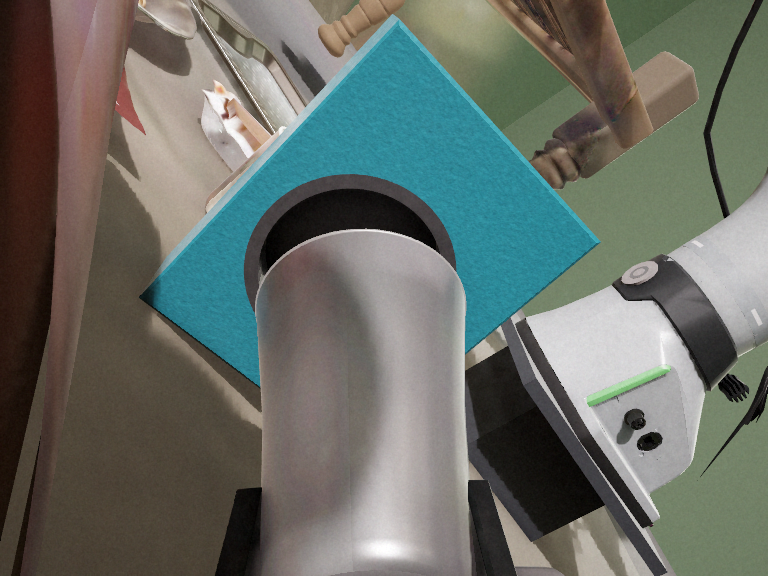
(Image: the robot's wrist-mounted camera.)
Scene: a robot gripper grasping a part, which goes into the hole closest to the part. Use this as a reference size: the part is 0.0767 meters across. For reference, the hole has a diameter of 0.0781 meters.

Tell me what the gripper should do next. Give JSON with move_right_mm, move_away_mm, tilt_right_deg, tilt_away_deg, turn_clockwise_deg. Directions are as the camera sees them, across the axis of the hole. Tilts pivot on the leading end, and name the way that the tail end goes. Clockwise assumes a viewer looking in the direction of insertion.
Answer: {"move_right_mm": -4.1, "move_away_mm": 3.4, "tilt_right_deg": -1, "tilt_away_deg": -15, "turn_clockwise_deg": 0}
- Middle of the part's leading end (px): (361, 314)
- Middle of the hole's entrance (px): (350, 277)
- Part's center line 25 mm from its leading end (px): (362, 364)
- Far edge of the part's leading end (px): (360, 383)
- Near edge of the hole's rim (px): (350, 188)
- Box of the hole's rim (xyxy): [258, 188, 442, 356]
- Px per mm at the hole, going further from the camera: 2.1
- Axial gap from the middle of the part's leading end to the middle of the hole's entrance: 39.5 mm
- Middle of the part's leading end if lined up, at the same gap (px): (350, 322)
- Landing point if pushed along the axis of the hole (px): (360, 270)
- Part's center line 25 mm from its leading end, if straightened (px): (362, 349)
